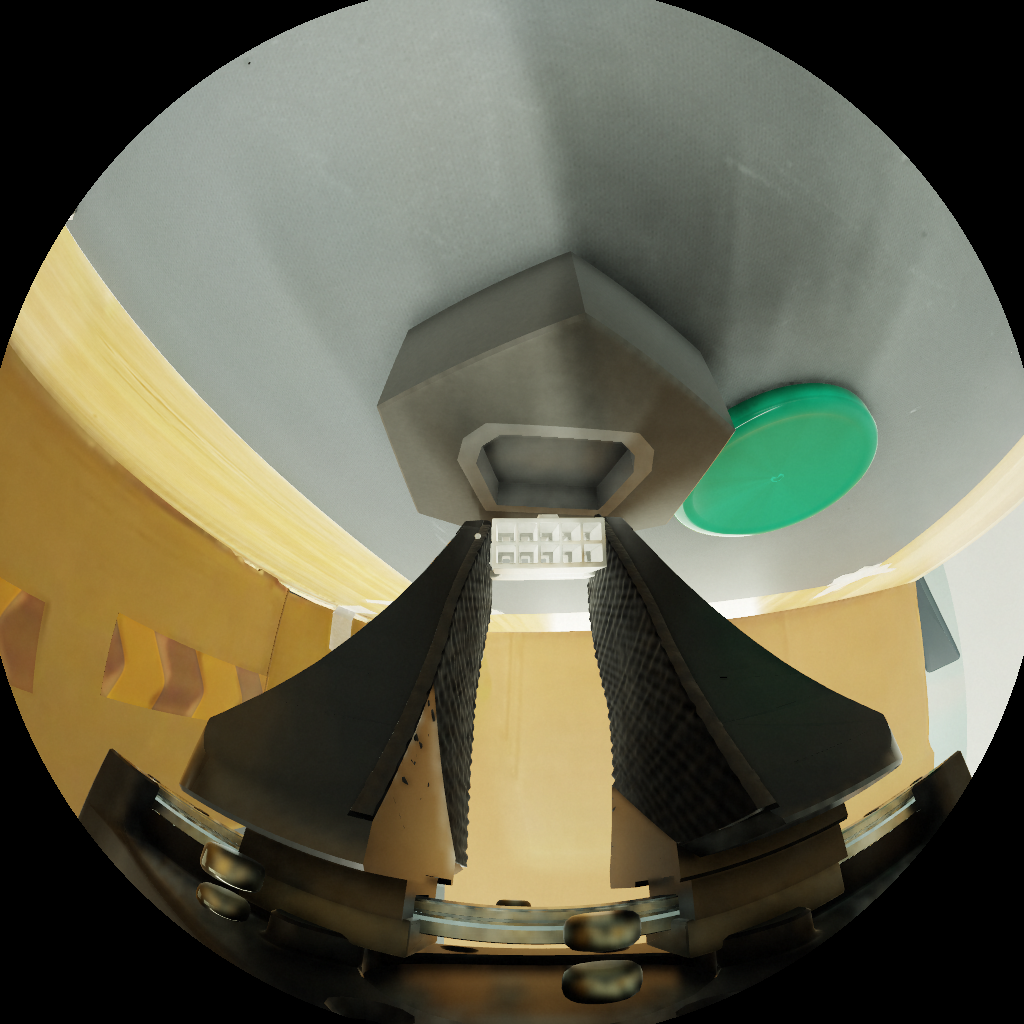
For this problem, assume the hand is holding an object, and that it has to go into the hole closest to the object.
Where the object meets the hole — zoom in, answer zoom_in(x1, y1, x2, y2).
zoom_in(460, 330, 750, 620)
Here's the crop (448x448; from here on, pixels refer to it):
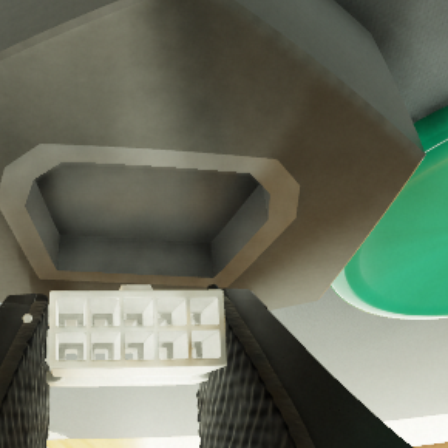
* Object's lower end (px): (128, 300)
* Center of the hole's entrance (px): (146, 227)
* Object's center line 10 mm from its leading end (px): (129, 369)
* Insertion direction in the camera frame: [0.04, -0.87, 0.49]
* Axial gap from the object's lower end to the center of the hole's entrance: 9 mm
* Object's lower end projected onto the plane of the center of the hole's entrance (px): (128, 249)
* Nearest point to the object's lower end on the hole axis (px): (147, 280)
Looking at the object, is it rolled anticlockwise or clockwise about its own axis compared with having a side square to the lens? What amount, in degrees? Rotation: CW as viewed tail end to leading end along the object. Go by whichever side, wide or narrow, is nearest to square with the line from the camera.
Clockwise, 5.8 degrees
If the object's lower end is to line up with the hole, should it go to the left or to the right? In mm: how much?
Right, 3 mm
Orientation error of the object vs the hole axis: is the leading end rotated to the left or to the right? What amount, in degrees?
Left, 1.3 degrees
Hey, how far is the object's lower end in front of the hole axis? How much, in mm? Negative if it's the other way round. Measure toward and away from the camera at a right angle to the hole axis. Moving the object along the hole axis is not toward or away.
-6
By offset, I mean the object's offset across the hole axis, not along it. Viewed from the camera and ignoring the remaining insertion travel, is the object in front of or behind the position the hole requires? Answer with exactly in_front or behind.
behind
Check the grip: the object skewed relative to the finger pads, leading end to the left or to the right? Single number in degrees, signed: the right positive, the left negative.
-1.2
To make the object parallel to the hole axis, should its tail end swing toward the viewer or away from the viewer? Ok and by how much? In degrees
Toward, 15.5 degrees
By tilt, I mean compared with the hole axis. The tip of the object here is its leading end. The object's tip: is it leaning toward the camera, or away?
toward
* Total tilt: 15.5 degrees
